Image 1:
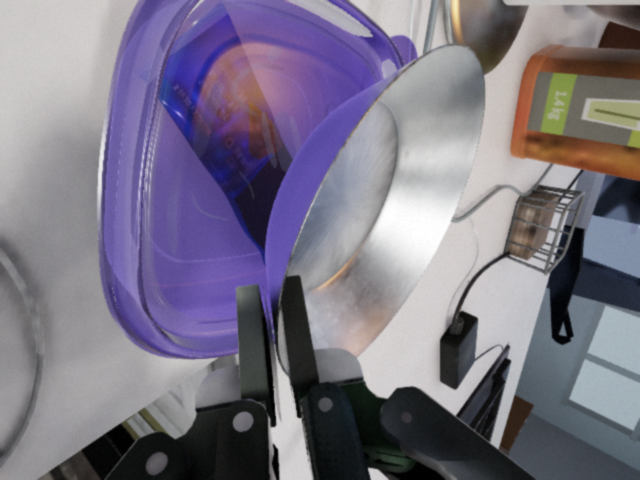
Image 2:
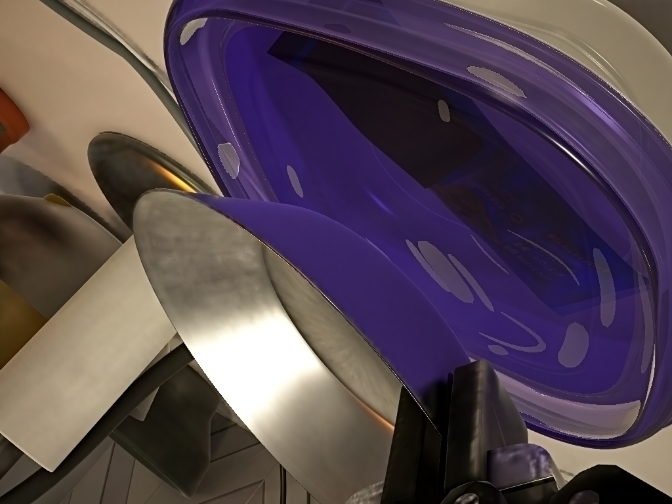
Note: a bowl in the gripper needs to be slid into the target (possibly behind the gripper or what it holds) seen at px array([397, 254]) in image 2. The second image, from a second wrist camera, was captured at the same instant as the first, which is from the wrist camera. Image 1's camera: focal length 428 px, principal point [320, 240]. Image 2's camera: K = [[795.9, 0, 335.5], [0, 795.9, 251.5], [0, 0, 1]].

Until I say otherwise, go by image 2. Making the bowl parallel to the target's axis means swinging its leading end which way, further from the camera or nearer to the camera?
Nearer
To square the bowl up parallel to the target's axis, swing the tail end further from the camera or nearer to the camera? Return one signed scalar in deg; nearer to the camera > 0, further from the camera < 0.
-4.0
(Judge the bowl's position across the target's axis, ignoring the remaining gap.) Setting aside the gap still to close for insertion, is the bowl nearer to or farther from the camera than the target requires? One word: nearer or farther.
nearer
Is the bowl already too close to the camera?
Yes
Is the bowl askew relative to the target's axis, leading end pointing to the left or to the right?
Right
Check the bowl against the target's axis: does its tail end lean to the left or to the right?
Left
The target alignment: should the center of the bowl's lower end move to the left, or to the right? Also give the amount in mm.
7.0 mm left
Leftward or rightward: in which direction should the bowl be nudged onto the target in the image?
Leftward
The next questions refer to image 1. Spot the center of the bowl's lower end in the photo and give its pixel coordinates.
[339, 202]
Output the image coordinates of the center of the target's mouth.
[304, 190]
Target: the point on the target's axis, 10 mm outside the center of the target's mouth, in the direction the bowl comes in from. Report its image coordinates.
[320, 196]
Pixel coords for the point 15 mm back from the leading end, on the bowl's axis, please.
[369, 217]
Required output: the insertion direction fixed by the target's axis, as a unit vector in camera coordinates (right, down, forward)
[-0.74, -0.32, 0.59]
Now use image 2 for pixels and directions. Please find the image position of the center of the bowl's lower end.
[366, 333]
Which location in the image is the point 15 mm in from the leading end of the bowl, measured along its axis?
[329, 367]
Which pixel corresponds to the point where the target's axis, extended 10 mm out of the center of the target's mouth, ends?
[377, 278]
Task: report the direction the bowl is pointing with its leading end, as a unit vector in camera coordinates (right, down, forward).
[0.70, -0.58, 0.42]
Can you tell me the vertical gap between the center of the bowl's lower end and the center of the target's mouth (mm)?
26.0
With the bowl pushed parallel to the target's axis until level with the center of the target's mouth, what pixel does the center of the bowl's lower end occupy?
[417, 266]
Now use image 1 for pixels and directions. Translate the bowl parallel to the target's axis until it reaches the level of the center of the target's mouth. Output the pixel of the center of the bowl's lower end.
[294, 186]
